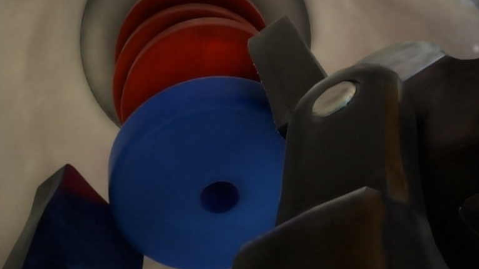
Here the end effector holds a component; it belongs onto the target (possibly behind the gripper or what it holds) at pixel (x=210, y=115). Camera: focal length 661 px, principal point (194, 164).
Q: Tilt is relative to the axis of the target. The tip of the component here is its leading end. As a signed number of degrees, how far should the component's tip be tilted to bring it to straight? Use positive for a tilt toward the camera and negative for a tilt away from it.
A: -12°
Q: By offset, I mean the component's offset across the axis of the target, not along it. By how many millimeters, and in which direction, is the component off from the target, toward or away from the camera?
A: 2 mm away from the camera
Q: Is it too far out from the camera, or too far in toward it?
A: Too far out from the camera, 2 mm.
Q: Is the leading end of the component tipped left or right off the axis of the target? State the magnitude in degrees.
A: 7° left
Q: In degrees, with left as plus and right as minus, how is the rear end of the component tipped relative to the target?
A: -7°
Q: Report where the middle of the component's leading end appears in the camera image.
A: (211, 163)
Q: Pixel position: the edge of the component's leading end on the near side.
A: (210, 72)
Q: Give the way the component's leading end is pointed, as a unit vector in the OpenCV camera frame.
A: [-0.12, -0.58, 0.81]
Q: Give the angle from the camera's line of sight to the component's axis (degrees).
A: 37
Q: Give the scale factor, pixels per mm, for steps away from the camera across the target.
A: 4.6
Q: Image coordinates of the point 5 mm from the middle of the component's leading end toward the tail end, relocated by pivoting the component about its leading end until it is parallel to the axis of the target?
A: (211, 175)
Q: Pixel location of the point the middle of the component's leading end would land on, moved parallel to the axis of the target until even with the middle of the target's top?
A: (209, 126)
